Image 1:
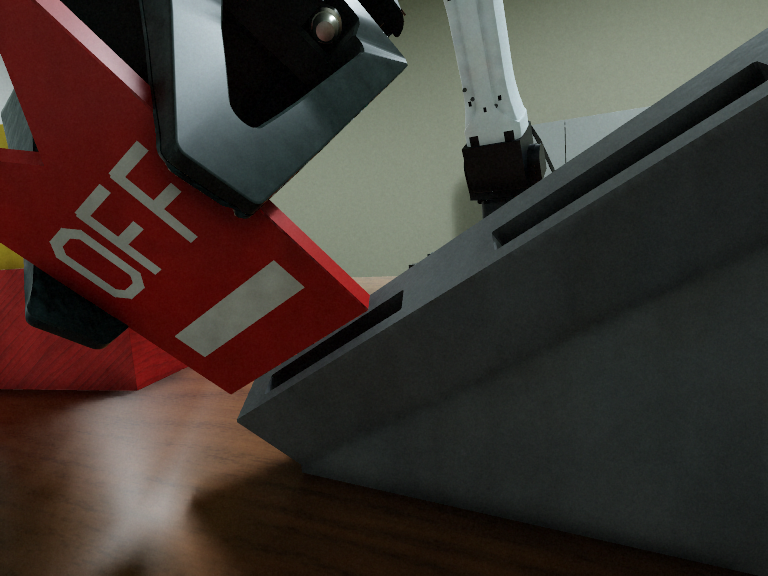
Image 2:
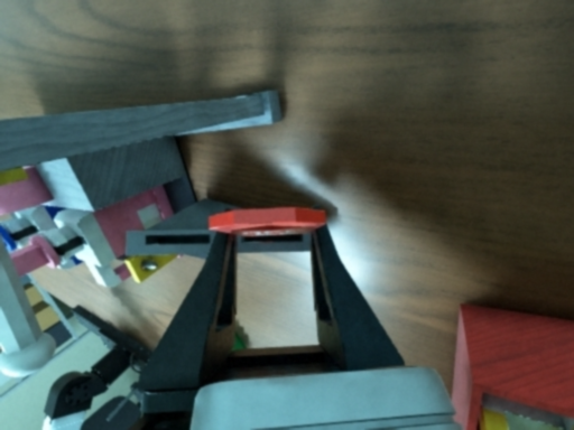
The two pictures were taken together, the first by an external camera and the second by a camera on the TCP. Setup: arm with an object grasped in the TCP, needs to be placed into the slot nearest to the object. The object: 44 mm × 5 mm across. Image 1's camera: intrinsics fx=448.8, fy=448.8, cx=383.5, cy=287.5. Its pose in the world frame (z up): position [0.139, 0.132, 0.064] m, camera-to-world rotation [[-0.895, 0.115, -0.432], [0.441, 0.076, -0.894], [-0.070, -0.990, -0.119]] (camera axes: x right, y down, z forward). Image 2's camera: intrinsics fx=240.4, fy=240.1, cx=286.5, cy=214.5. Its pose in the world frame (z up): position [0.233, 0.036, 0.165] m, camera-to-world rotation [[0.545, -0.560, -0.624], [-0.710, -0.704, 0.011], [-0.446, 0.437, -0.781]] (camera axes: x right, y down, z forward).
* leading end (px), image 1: (295,348)
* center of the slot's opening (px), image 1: (328,346)
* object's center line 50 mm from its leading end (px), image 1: (87,186)
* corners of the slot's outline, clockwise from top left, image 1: (272,374), (403,289), (401,309), (263,395)
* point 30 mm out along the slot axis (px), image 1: (226,261)
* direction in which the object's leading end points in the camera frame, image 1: [0.64, 0.63, 0.45]
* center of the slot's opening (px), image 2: (272,237)
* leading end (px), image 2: (275,231)
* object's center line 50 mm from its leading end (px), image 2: (272,226)
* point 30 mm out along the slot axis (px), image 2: (271,239)
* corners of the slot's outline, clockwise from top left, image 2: (240,233), (302,232), (303,241), (240,243)
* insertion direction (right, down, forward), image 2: [-0.05, 0.07, 1.00]
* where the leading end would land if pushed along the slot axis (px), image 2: (275,231)
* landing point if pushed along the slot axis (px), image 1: (316,365)
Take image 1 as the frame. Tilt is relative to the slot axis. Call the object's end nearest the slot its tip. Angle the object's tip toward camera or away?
toward
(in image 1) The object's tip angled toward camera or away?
away
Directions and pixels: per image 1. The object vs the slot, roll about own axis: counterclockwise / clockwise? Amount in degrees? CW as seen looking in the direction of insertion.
counterclockwise, 2 degrees
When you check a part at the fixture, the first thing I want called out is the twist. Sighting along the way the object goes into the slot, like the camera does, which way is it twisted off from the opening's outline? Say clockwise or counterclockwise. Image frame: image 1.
counterclockwise
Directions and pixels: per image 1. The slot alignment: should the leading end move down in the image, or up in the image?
up
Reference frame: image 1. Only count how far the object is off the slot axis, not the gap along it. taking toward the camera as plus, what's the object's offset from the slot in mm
+1.6 mm
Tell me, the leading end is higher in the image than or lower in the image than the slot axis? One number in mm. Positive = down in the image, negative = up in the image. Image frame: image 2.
-4.7
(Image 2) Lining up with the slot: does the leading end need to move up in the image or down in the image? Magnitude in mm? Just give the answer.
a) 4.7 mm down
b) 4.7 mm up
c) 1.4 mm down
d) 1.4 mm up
a
